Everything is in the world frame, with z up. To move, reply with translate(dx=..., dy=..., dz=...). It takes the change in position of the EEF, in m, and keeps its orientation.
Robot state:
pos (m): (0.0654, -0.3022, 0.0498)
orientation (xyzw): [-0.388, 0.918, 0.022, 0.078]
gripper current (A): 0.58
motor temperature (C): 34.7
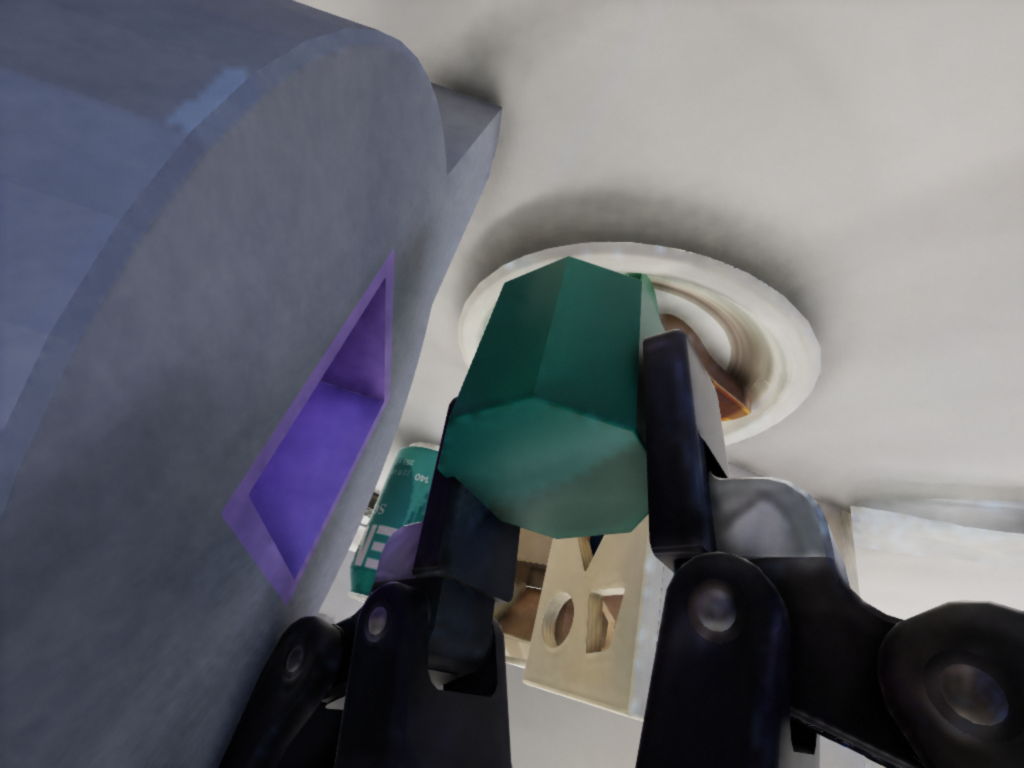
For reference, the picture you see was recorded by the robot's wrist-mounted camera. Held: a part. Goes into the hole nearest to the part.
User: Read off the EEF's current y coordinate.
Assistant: -0.3022

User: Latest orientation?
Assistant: [-0.388, 0.918, 0.022, 0.078]
